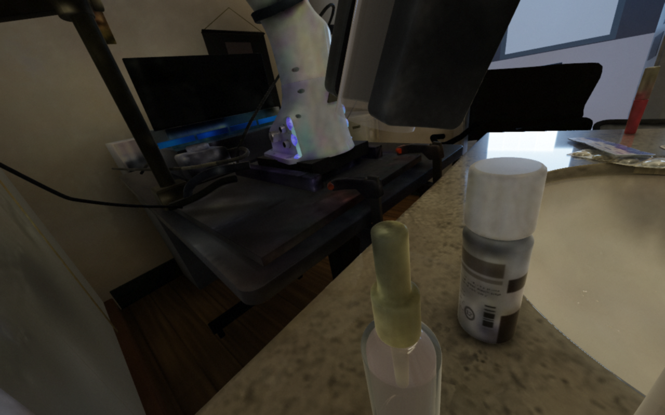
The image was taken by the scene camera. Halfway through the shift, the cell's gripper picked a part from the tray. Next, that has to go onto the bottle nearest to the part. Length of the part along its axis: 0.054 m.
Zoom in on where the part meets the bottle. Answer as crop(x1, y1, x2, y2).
crop(280, 100, 480, 300)
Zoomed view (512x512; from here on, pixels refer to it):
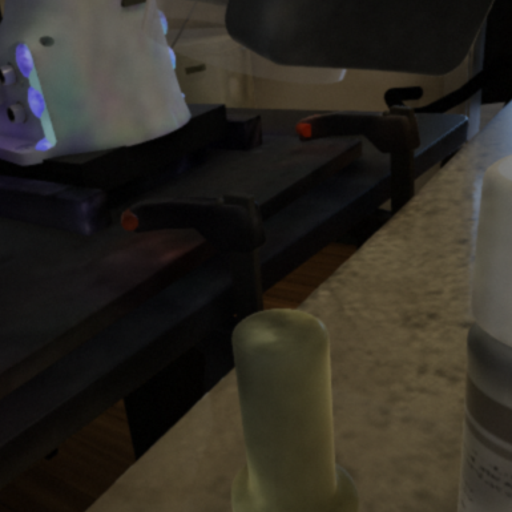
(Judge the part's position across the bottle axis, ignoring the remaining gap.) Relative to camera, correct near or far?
Far
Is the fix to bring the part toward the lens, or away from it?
Away from the lens, 0.9 mm.
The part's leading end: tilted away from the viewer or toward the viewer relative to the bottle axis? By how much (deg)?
away, 5°
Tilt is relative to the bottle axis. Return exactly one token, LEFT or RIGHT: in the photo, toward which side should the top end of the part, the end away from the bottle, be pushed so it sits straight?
LEFT
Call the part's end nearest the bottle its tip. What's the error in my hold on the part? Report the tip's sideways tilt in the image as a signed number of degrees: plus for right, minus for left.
-21°
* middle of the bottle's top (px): (278, 328)
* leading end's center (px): (242, 48)
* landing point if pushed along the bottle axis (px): (267, 333)
